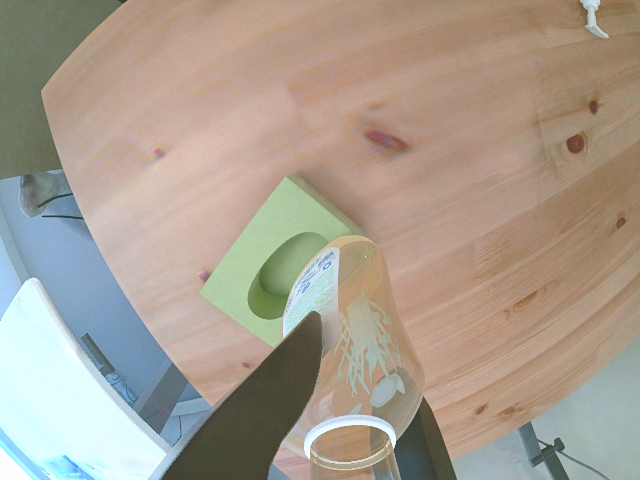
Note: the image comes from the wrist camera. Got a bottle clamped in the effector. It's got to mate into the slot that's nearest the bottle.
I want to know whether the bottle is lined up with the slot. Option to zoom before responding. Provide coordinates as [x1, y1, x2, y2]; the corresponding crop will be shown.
[170, 130, 520, 480]
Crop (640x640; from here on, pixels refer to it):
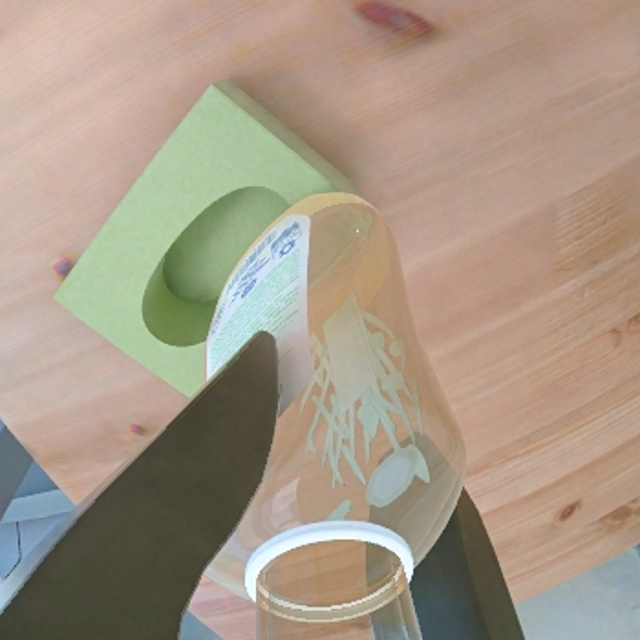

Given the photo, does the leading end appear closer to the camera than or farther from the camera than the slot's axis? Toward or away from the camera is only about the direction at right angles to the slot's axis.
closer

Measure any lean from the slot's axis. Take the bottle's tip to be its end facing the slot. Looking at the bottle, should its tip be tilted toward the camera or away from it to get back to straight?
toward

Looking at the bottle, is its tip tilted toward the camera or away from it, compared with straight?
away

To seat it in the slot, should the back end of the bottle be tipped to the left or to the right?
left

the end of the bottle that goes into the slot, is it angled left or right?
left
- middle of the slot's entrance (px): (214, 272)
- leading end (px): (292, 272)
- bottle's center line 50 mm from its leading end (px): (301, 337)
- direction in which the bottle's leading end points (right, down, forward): [-0.02, -0.23, 0.97]
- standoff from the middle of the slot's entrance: 5.4 mm
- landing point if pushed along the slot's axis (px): (291, 266)
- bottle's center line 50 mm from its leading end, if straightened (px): (294, 344)
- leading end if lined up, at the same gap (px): (212, 278)
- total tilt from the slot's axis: 4°
